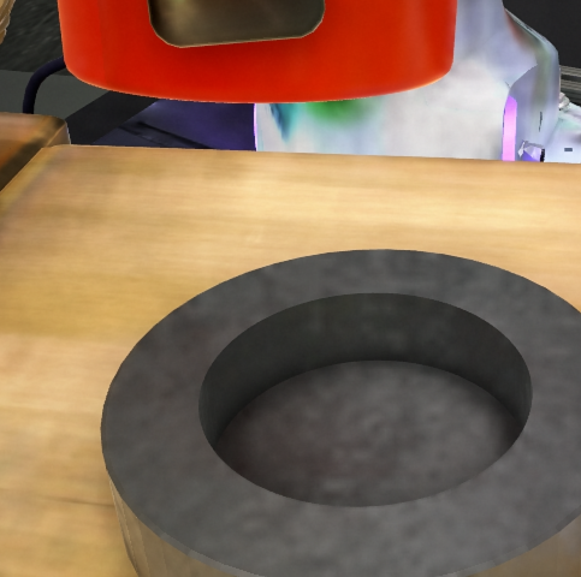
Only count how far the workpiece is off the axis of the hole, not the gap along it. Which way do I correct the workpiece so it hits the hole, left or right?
right

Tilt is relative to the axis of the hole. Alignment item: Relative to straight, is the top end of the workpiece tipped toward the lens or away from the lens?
The top end is tipped 14° away from the lens.

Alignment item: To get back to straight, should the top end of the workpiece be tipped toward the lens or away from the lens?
The top end should be tipped 14° toward the lens.

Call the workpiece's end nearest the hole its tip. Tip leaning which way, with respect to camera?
Toward the camera.

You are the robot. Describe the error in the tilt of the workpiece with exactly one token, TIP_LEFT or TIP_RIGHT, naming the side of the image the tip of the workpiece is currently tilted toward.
TIP_LEFT

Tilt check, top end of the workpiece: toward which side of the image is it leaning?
Right

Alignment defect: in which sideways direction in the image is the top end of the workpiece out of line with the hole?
Right

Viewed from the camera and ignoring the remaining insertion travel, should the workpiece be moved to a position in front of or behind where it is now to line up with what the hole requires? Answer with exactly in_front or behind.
behind

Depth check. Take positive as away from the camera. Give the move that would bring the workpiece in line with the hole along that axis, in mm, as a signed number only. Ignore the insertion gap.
+4.0

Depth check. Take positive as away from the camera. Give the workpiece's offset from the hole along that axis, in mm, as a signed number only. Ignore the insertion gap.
-4.0
